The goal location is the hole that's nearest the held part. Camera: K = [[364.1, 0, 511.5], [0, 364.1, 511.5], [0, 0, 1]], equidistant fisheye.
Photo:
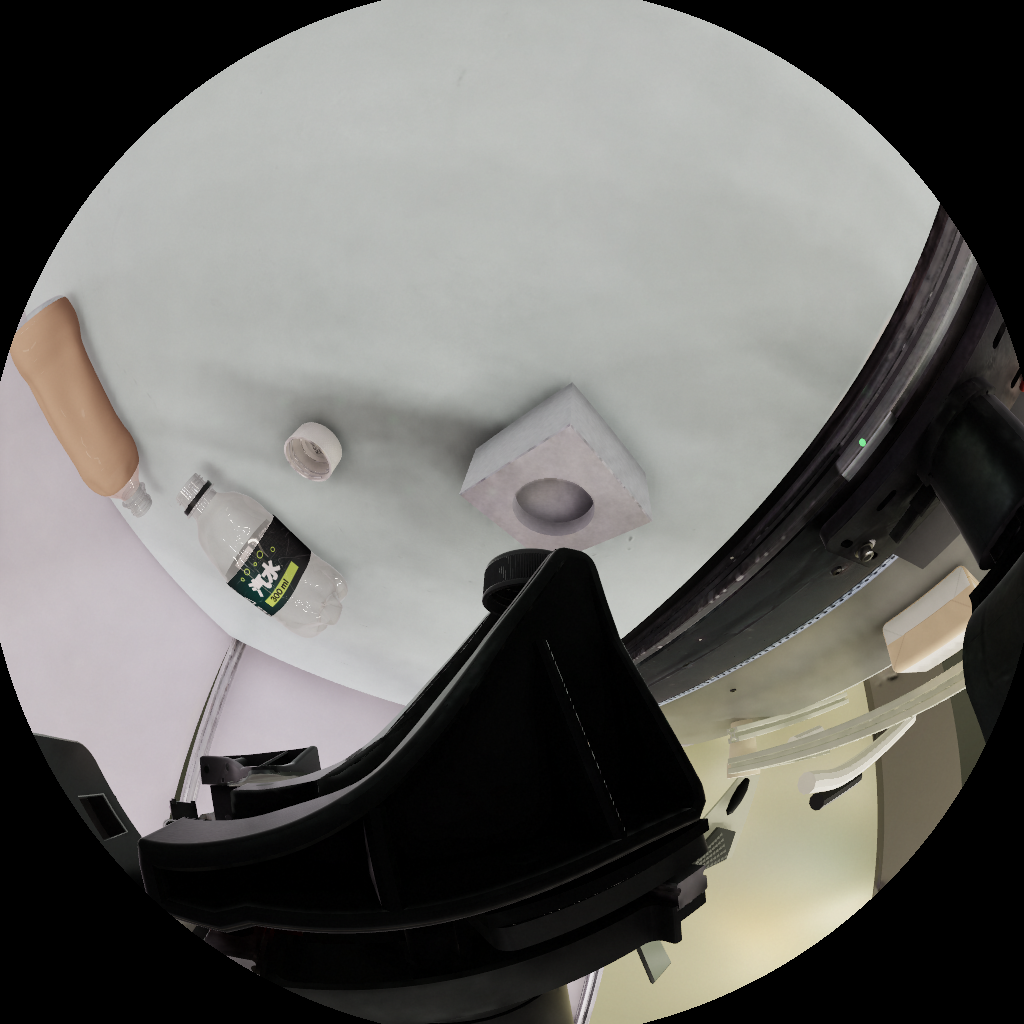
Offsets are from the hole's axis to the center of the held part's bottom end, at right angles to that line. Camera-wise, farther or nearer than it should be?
Nearer
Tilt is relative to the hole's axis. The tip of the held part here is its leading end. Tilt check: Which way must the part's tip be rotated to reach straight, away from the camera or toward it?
The tip must be rotated 5° away from the camera.
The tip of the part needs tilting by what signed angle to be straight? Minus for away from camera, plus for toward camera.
-5°
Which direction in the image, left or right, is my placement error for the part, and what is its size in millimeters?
Left, 5.6 mm
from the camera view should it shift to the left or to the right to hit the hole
to the right
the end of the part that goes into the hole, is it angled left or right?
left
